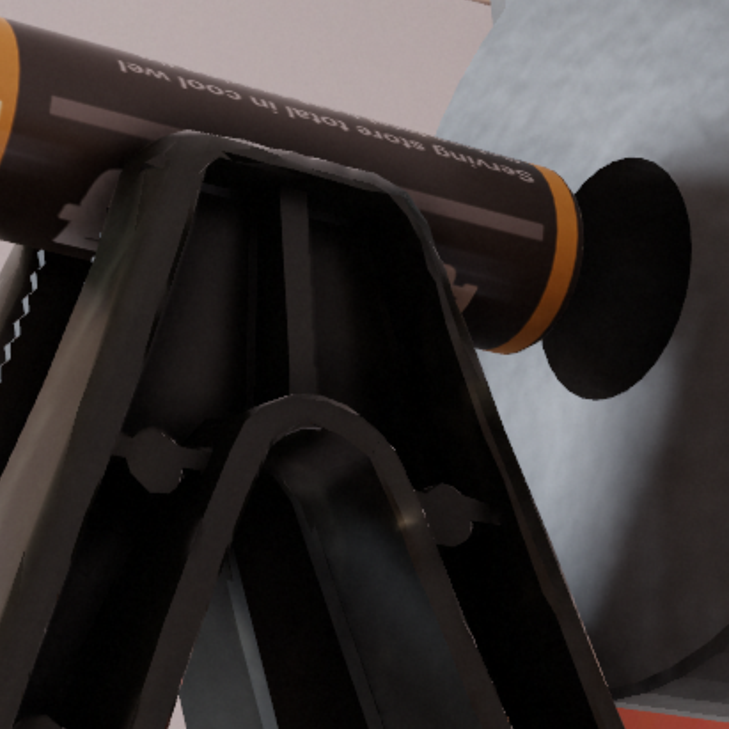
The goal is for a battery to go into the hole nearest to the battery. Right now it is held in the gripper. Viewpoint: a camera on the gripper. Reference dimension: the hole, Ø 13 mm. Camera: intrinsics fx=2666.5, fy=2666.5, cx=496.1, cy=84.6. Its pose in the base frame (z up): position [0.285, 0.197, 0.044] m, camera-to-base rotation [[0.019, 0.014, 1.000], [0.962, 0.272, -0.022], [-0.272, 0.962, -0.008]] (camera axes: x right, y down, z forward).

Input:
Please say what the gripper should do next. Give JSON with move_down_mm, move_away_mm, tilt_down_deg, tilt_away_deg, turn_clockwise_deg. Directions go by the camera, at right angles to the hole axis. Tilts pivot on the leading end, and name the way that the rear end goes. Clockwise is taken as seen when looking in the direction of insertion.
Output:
{"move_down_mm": -0.2, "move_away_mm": -3.2, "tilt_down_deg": 0, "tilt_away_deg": 0, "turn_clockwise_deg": 0}

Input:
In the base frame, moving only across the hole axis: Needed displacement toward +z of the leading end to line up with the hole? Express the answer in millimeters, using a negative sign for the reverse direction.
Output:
-0.4

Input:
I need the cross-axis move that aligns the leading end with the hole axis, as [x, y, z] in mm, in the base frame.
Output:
[-2.6, 1.8, -0.4]

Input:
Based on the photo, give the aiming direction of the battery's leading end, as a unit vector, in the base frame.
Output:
[0.55, 0.83, 0.01]

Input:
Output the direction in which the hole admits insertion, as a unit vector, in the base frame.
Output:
[0.56, 0.83, 0.00]
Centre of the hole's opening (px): (612, 277)
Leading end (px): (532, 263)
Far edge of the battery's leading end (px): (482, 250)
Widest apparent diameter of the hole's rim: 248 px
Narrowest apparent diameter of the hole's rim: 146 px
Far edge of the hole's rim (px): (543, 261)
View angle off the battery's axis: 56°
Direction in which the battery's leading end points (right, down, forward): [0.81, 0.24, 0.54]
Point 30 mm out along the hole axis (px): (106, 153)
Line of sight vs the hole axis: 54°
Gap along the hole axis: 2.9 mm
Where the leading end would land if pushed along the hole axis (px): (576, 273)
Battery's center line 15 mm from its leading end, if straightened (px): (292, 204)
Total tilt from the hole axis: 0°
